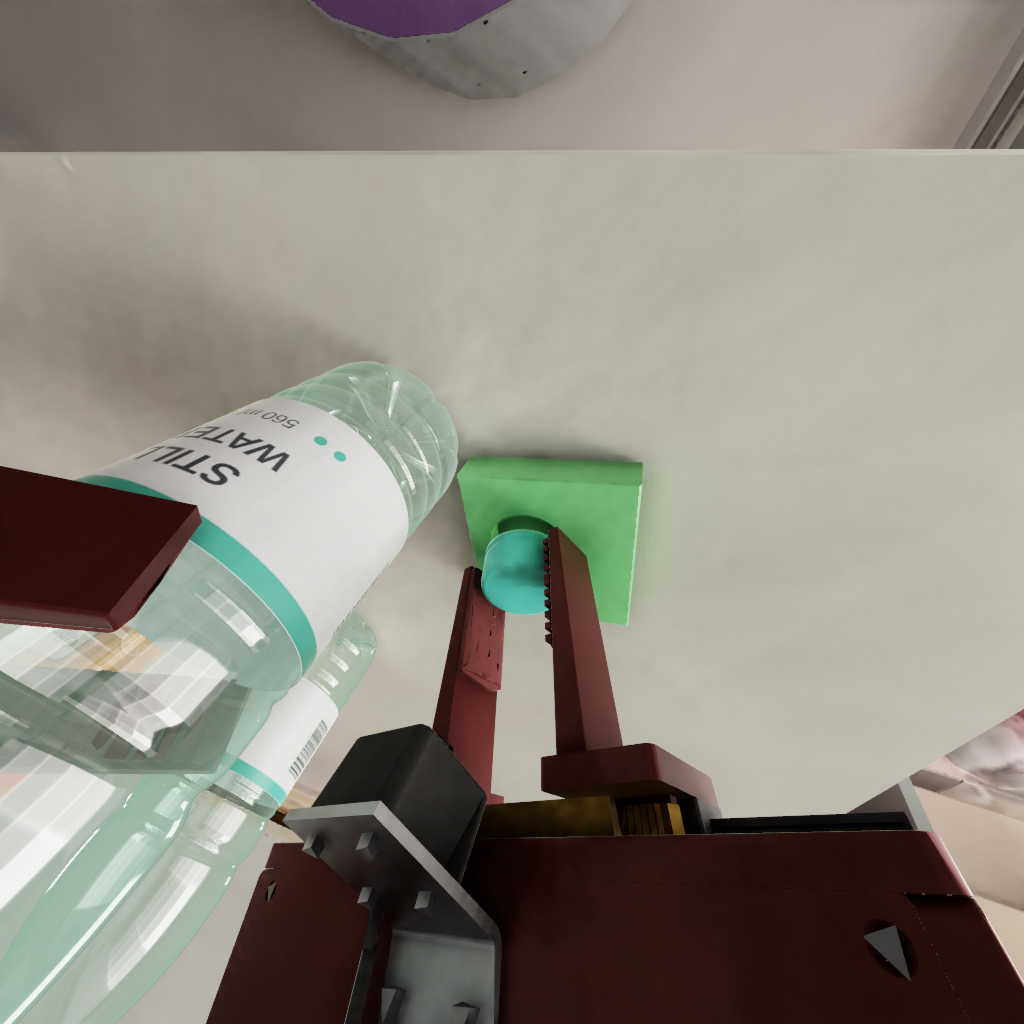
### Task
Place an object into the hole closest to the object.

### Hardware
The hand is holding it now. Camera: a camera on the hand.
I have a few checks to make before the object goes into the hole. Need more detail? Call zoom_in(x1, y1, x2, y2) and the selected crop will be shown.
zoom_in(430, 440, 600, 610)
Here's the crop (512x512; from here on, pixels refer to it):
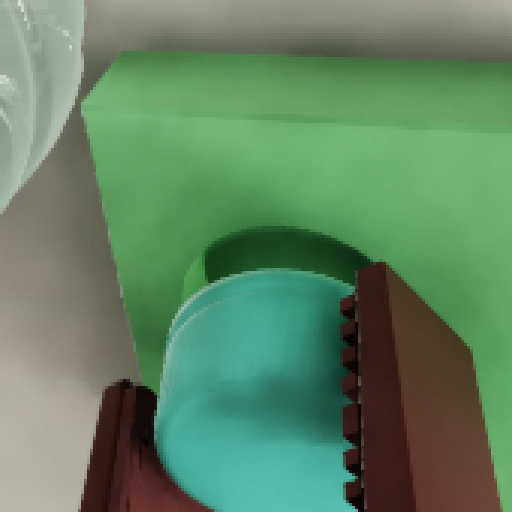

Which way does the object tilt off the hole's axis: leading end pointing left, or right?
Left
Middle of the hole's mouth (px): (296, 323)
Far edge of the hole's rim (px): (267, 401)
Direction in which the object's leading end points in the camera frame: [0.10, -0.64, 0.76]
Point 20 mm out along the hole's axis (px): (258, 423)
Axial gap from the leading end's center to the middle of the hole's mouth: 7 mm
